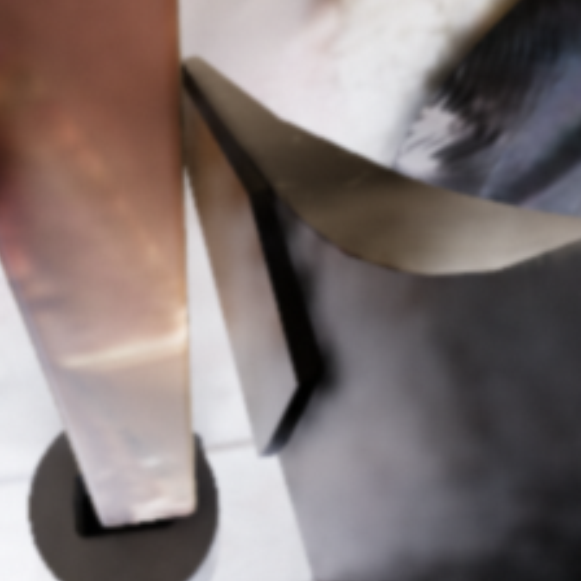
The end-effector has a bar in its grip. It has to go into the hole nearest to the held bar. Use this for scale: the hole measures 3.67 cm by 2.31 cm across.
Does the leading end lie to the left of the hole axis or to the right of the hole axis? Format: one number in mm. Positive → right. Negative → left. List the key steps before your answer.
Leading end at (143, 489), hole at (121, 500)
Gap along the axis ≈ 1.0 mm
Pushed straight in, it lands at (143, 490)
Its miss has a component of 24.1 px right
Scale that way ≈ 2.67 px/mm
Offset = 24.1 / 2.67 = 9.0 mm
So: 9.0
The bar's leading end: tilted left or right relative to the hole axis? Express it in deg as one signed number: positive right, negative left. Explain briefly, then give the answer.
Leading end at (143, 489)
50 mm back along its center line: (134, 444)
If it were straight, that would be at (130, 442)
The difference has a component of 3.2 px right
At about 3.07 px/mm, that's 3.2 / 3.07 = 1.0 mm
Its back end leans asin(1.0 / 50) = 1° that way, so its leading end points left
So: -1
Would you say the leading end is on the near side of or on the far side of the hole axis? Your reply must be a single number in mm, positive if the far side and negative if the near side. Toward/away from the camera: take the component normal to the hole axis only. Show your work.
Leading end at (143, 489), hole at (121, 500)
Gap along the axis ≈ 1.0 mm
Pushed straight in, it lands at (143, 490)
Its miss has a component of 2.4 px to the far side
Scale that way ≈ 2.76 px/mm
Offset = 2.4 / 2.76 = 0.9 mm
So: 0.9
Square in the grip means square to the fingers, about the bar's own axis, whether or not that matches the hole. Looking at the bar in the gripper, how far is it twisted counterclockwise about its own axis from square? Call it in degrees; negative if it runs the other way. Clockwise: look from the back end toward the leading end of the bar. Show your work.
Across its leading end, its midline runs from (96, 497) to (191, 481)
Square in the fingers, that would run from (96, 496) to (191, 483)
So it's rolled about 1° counterclockwise
So: 1
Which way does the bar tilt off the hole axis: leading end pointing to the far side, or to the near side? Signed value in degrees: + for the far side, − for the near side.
1
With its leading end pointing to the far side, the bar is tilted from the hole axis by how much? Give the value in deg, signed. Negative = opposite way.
1
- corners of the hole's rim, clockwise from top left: (71, 475), (165, 463), (175, 526), (76, 539)
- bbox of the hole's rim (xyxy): [71, 463, 175, 539]
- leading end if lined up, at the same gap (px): (121, 499)
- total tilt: 2°
